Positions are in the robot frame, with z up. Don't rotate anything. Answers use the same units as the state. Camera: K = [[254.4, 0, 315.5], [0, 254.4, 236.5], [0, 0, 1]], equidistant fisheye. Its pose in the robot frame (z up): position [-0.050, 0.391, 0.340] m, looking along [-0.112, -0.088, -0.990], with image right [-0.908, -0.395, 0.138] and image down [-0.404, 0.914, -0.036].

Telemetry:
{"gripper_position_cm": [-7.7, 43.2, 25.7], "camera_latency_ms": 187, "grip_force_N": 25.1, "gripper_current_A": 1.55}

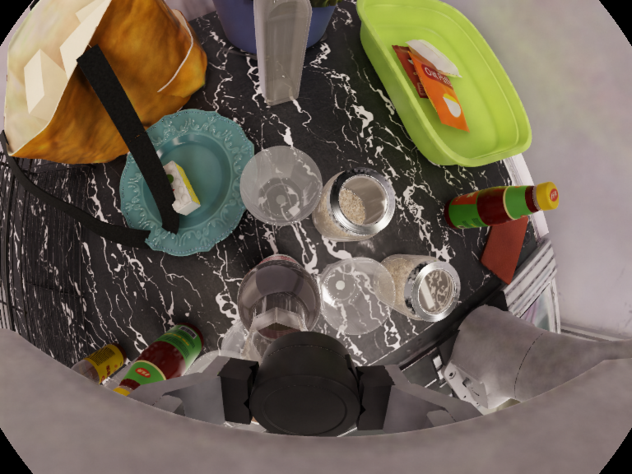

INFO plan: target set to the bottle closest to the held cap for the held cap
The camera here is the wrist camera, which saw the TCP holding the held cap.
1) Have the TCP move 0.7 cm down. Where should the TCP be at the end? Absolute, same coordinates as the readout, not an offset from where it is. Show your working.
Now at [-7.7, 43.2, 25.7]
Move by [0.0, 0.0, -0.7]
x: -7.7 + 0.0 = -7.7
y: 43.2 + 0.0 = 43.2
z: 25.7 - 0.7 = 25.0
So: [-7.7, 43.2, 25.0]
